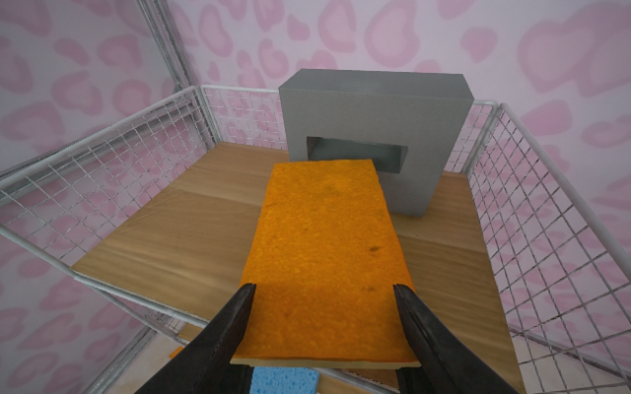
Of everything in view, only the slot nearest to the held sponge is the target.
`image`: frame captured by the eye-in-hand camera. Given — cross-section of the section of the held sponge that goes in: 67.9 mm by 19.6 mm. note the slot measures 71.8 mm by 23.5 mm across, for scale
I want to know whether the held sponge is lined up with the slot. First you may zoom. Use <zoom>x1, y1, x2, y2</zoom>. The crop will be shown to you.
<zoom>130, 50, 460, 380</zoom>
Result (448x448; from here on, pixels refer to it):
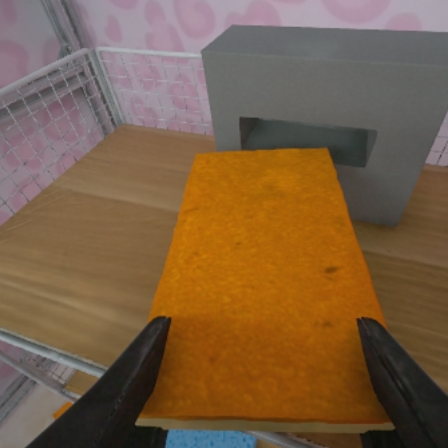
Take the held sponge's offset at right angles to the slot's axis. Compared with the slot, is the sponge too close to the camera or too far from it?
Too far
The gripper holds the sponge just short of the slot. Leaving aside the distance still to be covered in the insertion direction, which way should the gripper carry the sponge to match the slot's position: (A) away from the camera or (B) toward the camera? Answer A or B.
B
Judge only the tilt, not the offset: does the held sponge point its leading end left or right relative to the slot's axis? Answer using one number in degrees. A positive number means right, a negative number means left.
-15
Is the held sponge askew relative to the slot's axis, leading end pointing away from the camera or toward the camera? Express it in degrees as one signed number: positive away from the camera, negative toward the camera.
8
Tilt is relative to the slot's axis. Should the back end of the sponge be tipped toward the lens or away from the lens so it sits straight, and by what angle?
Away from the lens, 8°
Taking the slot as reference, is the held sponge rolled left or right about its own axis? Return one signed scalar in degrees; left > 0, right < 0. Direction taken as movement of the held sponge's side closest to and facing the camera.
0
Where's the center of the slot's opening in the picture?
(302, 141)
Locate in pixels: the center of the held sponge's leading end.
(261, 162)
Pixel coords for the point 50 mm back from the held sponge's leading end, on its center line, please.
(261, 233)
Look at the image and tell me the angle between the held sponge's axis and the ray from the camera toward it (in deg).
35°
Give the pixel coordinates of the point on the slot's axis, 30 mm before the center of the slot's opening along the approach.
(290, 176)
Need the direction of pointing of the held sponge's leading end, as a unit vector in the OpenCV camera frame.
[0.02, -0.66, 0.75]
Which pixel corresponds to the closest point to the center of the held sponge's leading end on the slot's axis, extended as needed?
(296, 160)
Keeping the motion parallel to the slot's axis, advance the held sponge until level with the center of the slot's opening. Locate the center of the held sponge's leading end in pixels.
(269, 145)
